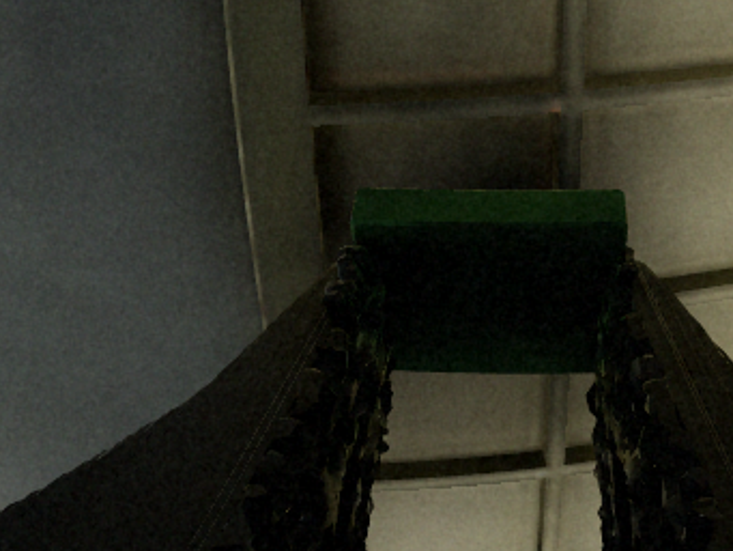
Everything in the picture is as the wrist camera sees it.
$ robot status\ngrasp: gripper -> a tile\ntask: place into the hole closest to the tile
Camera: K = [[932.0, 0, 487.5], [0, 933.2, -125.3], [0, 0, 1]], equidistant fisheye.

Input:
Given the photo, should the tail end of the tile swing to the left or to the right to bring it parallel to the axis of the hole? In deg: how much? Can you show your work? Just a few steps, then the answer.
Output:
Leading end at (493, 272)
10 mm back along its center line: (489, 349)
If it were straight, that would be at (505, 331)
The difference has a component of 19.1 px to the left
At about 10.4 px/mm, that's 19.1 / 10.4 = 1.8 mm
Its tail end leans asin(1.8 / 10) = 10° that way, so its leading end points to the right
So: 10° right
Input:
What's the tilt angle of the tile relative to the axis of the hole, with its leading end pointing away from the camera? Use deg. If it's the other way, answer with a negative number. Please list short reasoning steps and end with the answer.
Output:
If it were straight, the tile would be seen about 36° from end-on
It's seen about 51° from end-on
Its tail end leans 51 - 36 = 15° further from the camera, so its leading end points nearer to the camera
So: -15
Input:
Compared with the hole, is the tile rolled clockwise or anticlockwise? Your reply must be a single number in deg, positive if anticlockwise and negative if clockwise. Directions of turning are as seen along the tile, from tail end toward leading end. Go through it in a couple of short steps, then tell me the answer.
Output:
Across its leading end, its midline runs from (370, 268) to (616, 271)
Matched to the hole, that would run from (370, 266) to (616, 273)
So it's rolled about 2° anticlockwise
So: 2
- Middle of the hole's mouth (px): (439, 225)
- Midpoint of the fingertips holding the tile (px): (492, 297)
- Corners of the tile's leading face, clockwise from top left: (355, 185), (625, 187), (609, 340), (383, 337)
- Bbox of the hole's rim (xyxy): [307, 111, 561, 323]
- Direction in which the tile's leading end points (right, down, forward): [0.04, -0.45, 0.89]
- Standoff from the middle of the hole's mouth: 10.1 mm
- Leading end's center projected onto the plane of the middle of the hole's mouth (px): (482, 221)
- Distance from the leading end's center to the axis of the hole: 4.9 mm
